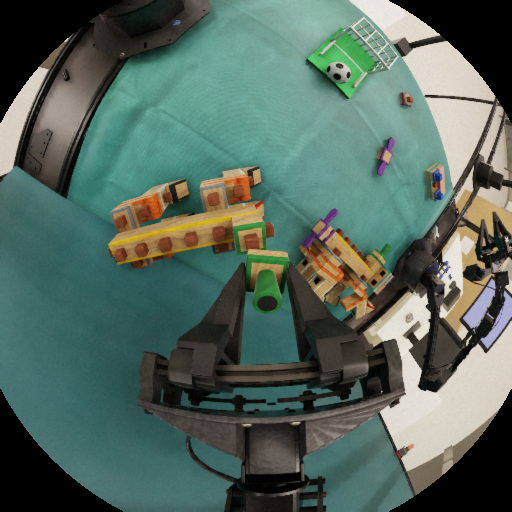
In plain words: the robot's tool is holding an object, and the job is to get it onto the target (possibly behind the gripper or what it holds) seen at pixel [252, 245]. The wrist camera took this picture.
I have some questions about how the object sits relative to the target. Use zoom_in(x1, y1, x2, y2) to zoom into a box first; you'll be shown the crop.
zoom_in(220, 220, 320, 320)
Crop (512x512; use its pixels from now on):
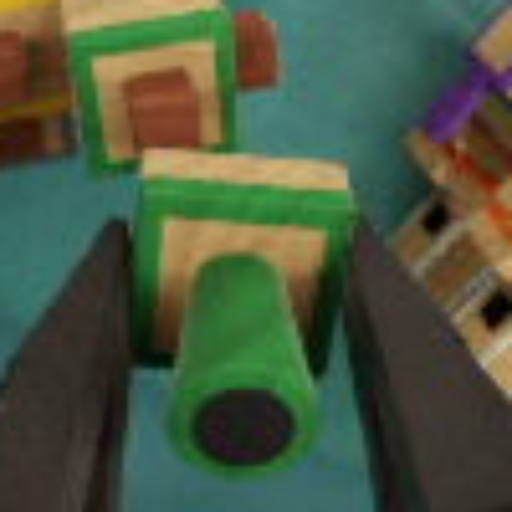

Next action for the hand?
Tilt the object's rear end 9.1° right and 9.6° to the far side, pivoting on its leading end. Turn it 10.9° counterclockwise, as seen from its rear end. Shift the object 3.8 mm left and 4.4 mm to the near side. Then push it straight on.

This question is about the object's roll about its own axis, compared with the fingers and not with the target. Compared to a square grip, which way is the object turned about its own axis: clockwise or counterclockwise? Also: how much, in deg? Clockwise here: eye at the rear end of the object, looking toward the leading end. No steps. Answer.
9.2° clockwise
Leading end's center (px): (234, 241)
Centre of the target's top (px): (168, 129)
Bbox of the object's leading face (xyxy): [131, 144, 344, 328]
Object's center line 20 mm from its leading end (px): (237, 308)
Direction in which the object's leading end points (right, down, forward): [0.02, -0.44, 0.90]
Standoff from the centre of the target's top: 32.9 mm
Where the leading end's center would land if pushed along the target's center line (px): (194, 141)
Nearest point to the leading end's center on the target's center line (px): (204, 229)
